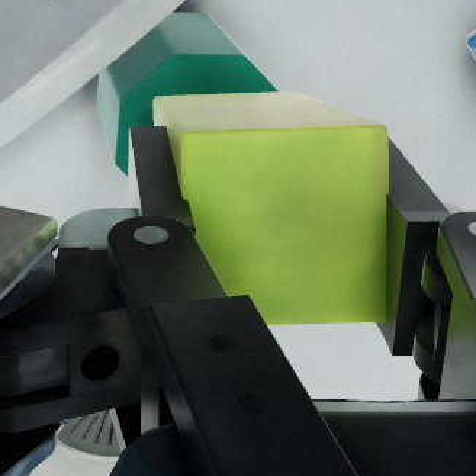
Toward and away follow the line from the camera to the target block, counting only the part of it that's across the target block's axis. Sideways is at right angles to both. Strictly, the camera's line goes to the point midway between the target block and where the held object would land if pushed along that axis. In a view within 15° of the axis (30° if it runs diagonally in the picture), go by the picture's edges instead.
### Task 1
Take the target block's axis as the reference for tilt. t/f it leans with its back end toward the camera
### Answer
true
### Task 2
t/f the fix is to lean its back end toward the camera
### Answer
false
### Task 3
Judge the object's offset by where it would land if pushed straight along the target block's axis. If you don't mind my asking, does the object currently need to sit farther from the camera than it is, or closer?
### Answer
closer
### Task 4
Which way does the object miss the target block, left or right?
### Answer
right
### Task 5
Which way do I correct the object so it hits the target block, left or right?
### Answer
left
